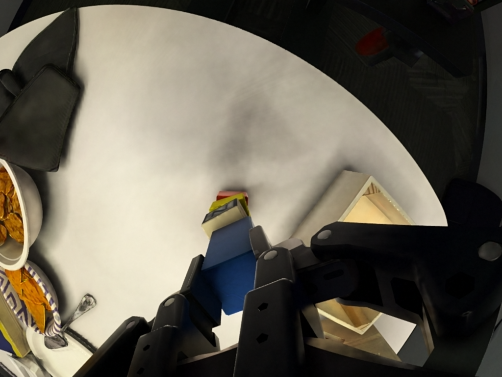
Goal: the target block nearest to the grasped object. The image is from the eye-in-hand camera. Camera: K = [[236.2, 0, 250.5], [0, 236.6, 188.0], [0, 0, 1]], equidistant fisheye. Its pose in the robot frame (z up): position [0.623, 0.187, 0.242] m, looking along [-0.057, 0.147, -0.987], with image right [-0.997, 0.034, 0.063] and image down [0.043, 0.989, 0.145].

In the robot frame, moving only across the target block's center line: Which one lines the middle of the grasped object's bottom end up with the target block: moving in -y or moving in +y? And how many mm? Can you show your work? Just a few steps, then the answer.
Move right ≈ -7.1 mm, along [-1.00, 0.07, 0.00]
Move away from the camera ≈ -5.5 mm, along [0.07, 1.00, 0.00]
y: -7.1 × 0.07 + -5.5 × 1.0 = -6.0 mm
Answer: -y, 6.0 mm
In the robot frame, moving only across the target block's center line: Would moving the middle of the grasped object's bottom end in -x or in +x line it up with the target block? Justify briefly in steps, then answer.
Move right ≈ -7.1 mm, along [-1.00, 0.07, 0.00]
Move away from the camera ≈ -5.5 mm, along [0.07, 1.00, 0.00]
x: -7.1 × -1.0 + -5.5 × 0.07 = 6.7 mm
Answer: +x
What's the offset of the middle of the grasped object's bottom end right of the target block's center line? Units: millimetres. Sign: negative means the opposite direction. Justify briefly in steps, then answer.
Leading end at [239, 241], target block at [228, 233]
Gap along the axis ≈ 1.3 mm
Pushed straight on, it lands at [238, 240]
Its miss has a component of 10.1 px right
Scale that way ≈ 1.44 px/mm
Offset = 10.1 / 1.44 = 7.0 mm
Answer: +7.0
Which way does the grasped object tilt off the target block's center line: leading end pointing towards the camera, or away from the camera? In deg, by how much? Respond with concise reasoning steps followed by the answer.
Leading end at [239, 241]
50 mm back along its center line: [240, 277]
If it were straight, that would be at [240, 277]
The difference has a component of 0.0 px away from the camera
At about 1.71 px/mm, that's 0.0 / 1.71 = 0.0 mm
Its tail end leans asin(0.0 / 50) = 0° that way
Answer: 0°
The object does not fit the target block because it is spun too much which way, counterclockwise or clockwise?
clockwise
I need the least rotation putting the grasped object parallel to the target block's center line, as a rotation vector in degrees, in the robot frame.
[0, 0, 0]
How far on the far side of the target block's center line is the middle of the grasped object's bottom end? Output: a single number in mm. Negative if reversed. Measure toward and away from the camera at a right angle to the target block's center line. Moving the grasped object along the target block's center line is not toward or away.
+5.5
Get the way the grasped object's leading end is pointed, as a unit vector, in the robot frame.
[0.00, 0.00, -1.00]
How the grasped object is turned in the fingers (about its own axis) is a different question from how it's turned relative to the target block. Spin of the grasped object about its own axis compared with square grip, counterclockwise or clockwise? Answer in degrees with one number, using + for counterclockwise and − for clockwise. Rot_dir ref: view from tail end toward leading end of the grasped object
-4
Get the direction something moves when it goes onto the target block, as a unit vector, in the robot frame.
[0.00, 0.00, -1.00]
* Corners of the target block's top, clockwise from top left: [199, 224], [237, 204], [257, 241], [221, 259]
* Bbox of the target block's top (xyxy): [199, 204, 257, 259]
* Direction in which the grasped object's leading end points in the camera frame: [-0.06, -0.14, 0.99]
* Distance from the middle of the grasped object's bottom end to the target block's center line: 9.0 mm
